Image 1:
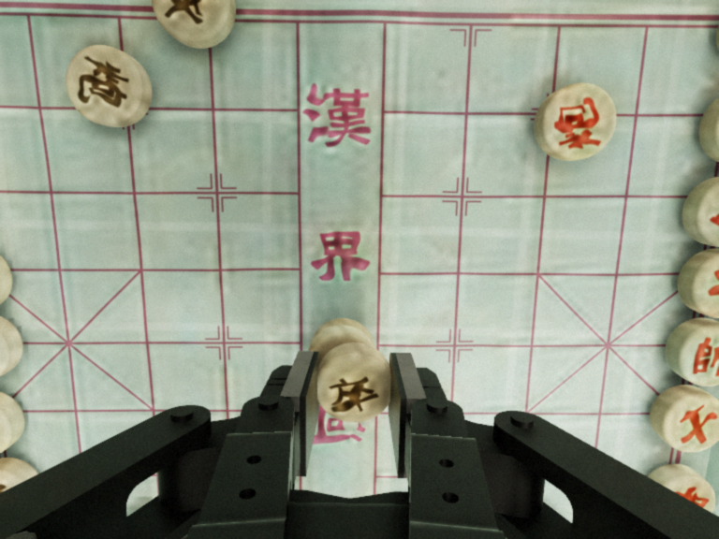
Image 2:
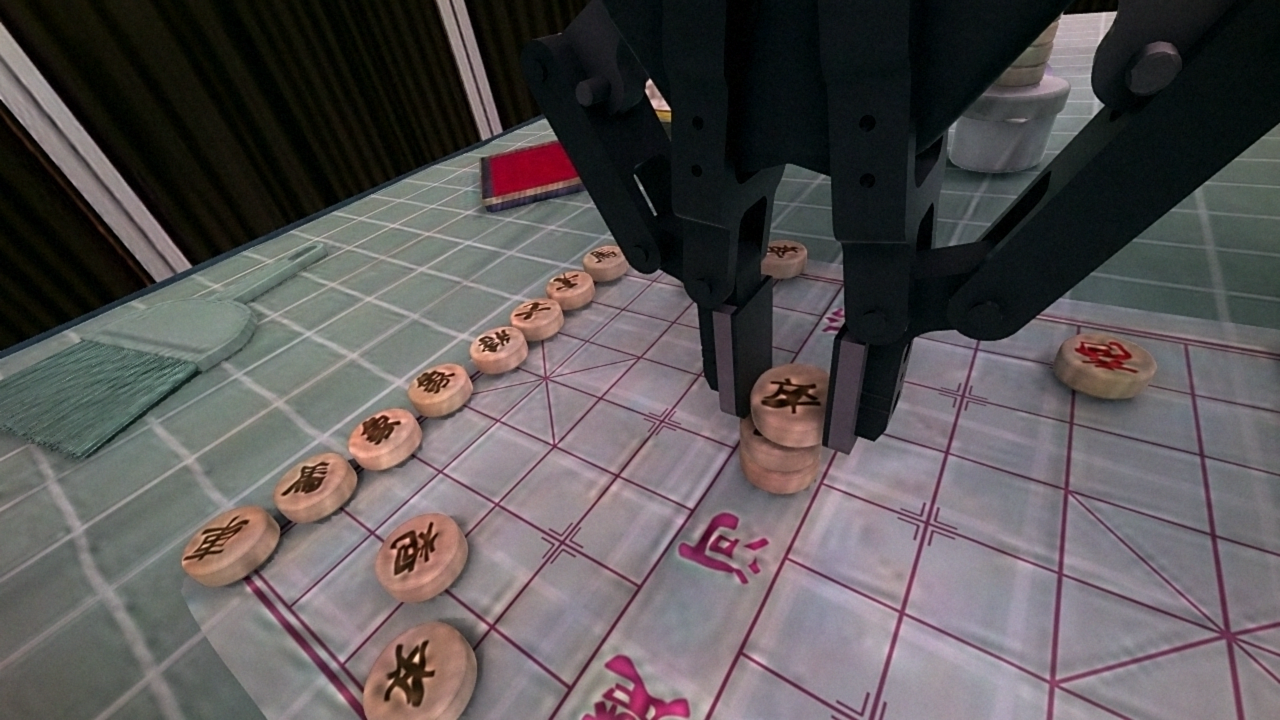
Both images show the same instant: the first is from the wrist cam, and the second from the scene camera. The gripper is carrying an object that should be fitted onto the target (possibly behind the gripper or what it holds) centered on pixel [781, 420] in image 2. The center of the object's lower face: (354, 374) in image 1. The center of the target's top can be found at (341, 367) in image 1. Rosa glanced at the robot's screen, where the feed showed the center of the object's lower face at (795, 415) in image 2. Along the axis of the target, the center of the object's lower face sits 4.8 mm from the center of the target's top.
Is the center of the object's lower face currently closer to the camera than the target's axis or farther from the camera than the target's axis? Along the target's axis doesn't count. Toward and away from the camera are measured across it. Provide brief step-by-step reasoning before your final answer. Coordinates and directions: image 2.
Image 2: leading end at (795, 415), target at (781, 420)
Image 1: leading end at (354, 374), target at (341, 367)
Let g be the gap along the axis, d the offset away from image 2's camera, and s the offset to the right in image 2
s ≈ 4.0 mm
In image 2 it looks 1.8 mm out along the axis: 0.7 g + 0.72 d - 0.01 s = 1.8
In image 1 it looks 2.1 mm out along the axis: 0.4 g - 0.84 d - 0.37 s = 2.1
Solving: g = 4.7 mm, d = -2.0 mm
Answer: Closer
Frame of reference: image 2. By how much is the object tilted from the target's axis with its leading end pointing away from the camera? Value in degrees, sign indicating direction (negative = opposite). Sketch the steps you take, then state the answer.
If it were straight, the object would be seen about 45° from end-on
It's seen about 40° from end-on
Its back end leans 45 - 40 = 5° closer to the camera, so its leading end points farther from the camera
Answer: 5
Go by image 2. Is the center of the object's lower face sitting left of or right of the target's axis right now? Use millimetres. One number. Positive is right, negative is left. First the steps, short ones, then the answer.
Leading end at (795, 415), target at (781, 420)
Gap along the axis ≈ 4.8 mm
Pushed straight on, it lands at (794, 426)
Its miss has a component of 14.0 px right
Scale that way ≈ 3.46 px/mm
Offset = 14.0 / 3.46 = 4.0 mm
Answer: 4.0
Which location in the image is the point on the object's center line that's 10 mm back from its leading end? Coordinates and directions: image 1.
(354, 390)
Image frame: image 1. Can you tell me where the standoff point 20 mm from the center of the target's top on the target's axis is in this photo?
(339, 394)
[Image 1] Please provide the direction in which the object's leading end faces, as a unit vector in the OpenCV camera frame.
[0.00, -0.29, 0.96]
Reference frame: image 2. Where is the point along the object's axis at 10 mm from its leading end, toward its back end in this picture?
(795, 392)
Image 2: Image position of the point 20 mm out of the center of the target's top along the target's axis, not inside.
(782, 370)
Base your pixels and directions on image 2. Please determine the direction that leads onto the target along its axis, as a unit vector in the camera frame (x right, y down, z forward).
[0.15, 0.77, 0.62]
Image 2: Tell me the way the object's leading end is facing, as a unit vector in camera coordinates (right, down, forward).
[0.21, 0.72, 0.66]
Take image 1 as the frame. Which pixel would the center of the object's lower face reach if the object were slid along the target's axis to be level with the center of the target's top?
(354, 368)
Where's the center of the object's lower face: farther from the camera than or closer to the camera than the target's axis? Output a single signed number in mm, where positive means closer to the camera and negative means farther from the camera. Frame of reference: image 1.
-0.4
